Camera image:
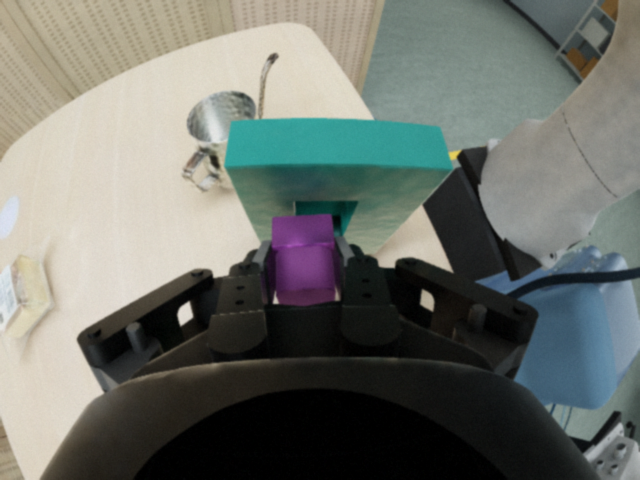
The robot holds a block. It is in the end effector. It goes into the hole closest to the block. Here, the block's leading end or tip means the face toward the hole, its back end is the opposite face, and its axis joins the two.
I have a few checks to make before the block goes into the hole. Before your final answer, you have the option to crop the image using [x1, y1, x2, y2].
[140, 110, 370, 340]
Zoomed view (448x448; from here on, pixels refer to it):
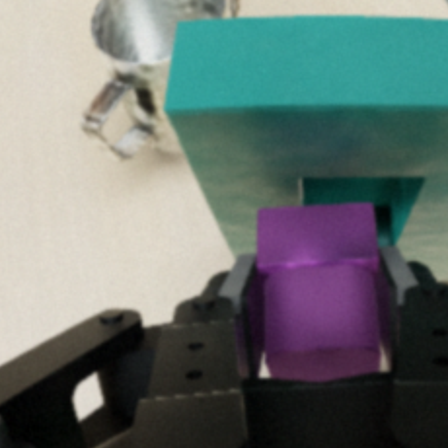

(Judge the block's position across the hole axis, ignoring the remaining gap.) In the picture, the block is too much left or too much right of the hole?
Too much left

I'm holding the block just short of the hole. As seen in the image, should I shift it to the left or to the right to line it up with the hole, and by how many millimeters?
To the right, 12.0 mm

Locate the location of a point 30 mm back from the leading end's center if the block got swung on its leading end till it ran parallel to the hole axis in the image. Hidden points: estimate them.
(321, 362)

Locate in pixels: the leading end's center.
(319, 265)

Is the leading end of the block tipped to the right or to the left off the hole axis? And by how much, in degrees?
left, 1.8°

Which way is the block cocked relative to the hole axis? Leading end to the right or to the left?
left

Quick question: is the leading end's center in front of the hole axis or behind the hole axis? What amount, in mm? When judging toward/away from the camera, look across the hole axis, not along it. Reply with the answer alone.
in front, 8.3 mm

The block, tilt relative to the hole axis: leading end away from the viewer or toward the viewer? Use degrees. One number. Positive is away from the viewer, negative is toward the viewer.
14.4

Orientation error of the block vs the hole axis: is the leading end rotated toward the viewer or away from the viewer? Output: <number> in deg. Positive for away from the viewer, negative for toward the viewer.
14.4

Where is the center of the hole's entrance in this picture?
(354, 220)

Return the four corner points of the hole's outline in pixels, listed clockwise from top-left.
(298, 178), (426, 176), (393, 250), (303, 252)

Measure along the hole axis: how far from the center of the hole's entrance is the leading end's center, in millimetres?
17.5 mm

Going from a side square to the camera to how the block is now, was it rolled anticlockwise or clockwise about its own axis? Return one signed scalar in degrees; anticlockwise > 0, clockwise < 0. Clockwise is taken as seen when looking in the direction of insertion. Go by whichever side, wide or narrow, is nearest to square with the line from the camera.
0.5

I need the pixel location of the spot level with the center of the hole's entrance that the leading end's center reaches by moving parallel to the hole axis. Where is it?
(317, 213)

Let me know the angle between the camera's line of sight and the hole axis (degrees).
69.3°

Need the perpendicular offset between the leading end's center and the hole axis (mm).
14.5 mm
